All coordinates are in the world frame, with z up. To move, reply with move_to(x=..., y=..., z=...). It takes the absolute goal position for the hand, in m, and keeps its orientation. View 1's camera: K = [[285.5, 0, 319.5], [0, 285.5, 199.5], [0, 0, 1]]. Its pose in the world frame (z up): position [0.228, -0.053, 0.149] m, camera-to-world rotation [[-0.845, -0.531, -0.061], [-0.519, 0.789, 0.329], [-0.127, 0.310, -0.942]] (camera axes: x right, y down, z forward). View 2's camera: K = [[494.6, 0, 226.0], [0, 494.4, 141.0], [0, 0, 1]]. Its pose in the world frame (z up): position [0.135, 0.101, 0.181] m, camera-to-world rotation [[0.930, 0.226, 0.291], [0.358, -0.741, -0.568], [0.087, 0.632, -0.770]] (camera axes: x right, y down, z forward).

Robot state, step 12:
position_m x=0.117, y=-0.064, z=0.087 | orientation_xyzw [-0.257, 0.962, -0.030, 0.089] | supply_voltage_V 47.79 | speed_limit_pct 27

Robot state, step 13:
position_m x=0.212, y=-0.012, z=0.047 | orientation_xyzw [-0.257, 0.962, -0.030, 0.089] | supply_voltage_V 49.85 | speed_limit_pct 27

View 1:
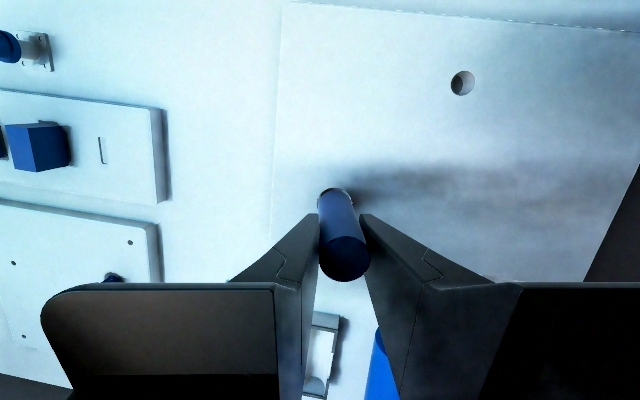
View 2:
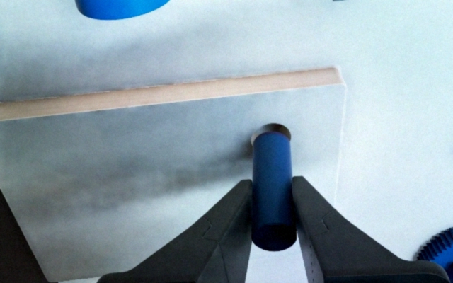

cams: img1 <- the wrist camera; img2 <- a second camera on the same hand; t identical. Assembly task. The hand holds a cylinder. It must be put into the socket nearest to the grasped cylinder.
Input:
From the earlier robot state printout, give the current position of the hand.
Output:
x=0.212, y=-0.012, z=0.047
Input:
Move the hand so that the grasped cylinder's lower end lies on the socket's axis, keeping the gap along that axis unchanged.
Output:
move_to(x=0.212, y=-0.012, z=0.047)
